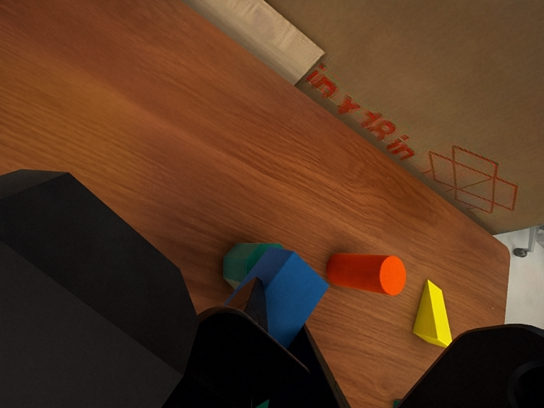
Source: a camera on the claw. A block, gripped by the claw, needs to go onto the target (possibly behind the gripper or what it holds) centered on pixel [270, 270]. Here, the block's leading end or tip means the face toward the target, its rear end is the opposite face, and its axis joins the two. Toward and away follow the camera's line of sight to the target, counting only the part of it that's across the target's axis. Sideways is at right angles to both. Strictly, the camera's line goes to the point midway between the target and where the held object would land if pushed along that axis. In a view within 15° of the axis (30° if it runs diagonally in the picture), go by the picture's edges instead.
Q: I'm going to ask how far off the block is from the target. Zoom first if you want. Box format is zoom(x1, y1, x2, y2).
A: zoom(110, 228, 290, 408)
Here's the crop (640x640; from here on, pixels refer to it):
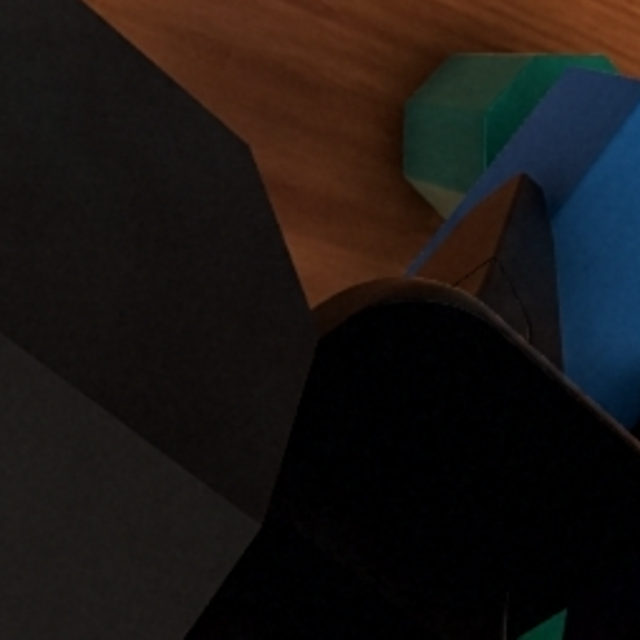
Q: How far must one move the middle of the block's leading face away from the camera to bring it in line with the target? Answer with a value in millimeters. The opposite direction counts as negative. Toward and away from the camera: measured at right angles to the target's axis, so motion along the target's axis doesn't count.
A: +14.6
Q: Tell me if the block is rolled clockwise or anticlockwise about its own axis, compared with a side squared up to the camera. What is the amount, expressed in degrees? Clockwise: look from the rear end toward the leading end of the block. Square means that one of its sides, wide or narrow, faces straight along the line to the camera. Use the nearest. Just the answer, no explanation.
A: clockwise, 4.2°
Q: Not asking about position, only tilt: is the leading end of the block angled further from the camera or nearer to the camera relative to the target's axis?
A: further
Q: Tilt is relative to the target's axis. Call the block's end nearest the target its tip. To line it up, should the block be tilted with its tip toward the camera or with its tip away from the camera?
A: Tilt it 3.2° with its tip toward the camera.
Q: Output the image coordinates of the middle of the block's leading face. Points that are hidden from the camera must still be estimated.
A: [514, 266]
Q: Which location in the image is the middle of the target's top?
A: [573, 152]
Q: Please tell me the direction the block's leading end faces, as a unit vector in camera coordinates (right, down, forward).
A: [-0.42, 0.05, 0.91]
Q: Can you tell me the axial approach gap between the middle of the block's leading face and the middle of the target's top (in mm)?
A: 16.9 mm
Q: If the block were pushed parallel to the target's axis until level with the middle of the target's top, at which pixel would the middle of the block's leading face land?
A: [470, 249]
